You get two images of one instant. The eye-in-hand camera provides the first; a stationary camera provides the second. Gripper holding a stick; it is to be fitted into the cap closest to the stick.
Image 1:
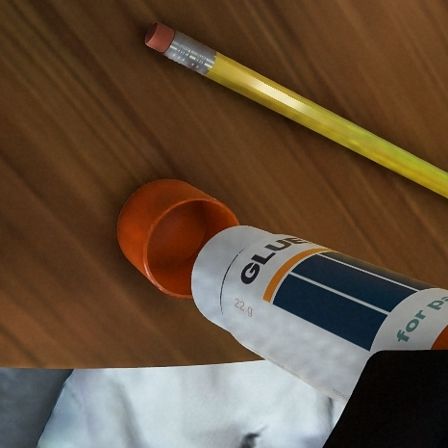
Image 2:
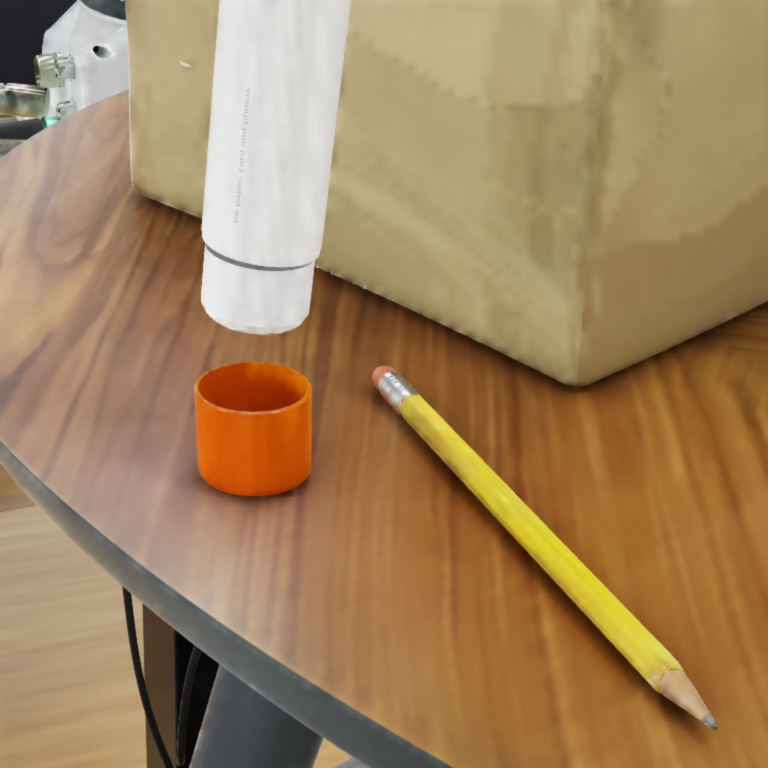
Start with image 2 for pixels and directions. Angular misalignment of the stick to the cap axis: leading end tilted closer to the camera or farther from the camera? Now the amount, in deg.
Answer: closer, 1 degree

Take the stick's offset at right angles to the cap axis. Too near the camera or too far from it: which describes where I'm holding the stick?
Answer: Too near the camera.

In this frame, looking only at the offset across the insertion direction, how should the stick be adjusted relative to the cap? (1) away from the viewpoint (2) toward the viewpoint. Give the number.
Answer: 1

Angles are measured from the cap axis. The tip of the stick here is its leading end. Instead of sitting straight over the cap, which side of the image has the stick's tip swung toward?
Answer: Left
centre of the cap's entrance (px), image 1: [194, 247]
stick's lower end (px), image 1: [232, 273]
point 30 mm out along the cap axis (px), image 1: [244, 283]
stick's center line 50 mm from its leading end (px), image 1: [359, 326]
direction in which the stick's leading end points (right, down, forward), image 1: [-0.54, -0.10, 0.84]
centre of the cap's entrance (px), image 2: [252, 387]
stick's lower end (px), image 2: [254, 315]
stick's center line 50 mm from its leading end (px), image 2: [277, 103]
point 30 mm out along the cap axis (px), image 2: [250, 270]
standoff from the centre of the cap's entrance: 20 mm
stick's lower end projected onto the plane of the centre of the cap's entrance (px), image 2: [255, 391]
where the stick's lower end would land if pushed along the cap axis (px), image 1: [200, 250]

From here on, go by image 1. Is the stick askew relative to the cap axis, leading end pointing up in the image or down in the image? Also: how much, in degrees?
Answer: down, 5 degrees

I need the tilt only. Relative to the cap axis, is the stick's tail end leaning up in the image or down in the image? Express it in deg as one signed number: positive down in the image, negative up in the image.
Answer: -5
